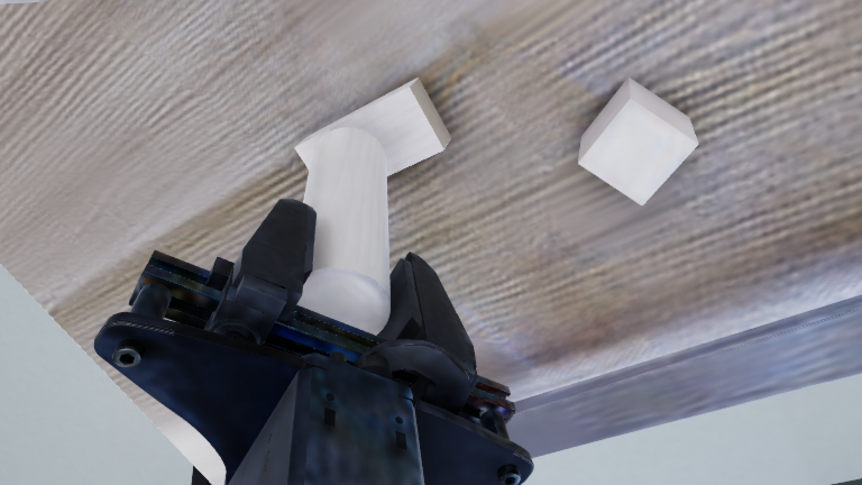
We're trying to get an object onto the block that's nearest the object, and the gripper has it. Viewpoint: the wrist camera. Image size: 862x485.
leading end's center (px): (349, 161)
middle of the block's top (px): (366, 148)
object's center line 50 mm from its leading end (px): (344, 229)
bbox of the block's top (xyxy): [293, 86, 444, 203]
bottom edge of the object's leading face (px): (351, 193)
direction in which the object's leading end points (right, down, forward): [-0.07, -0.56, 0.82]
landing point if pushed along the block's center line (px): (361, 148)
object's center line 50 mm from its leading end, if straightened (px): (296, 217)
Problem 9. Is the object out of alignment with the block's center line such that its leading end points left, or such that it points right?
left
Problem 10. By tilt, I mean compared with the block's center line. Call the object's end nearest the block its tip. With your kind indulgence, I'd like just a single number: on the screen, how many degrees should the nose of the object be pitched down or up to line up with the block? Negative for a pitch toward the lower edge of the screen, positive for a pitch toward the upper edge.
-4.5°
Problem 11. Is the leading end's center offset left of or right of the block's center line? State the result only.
left
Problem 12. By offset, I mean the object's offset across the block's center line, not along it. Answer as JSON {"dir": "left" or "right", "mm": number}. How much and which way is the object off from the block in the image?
{"dir": "left", "mm": 2.2}
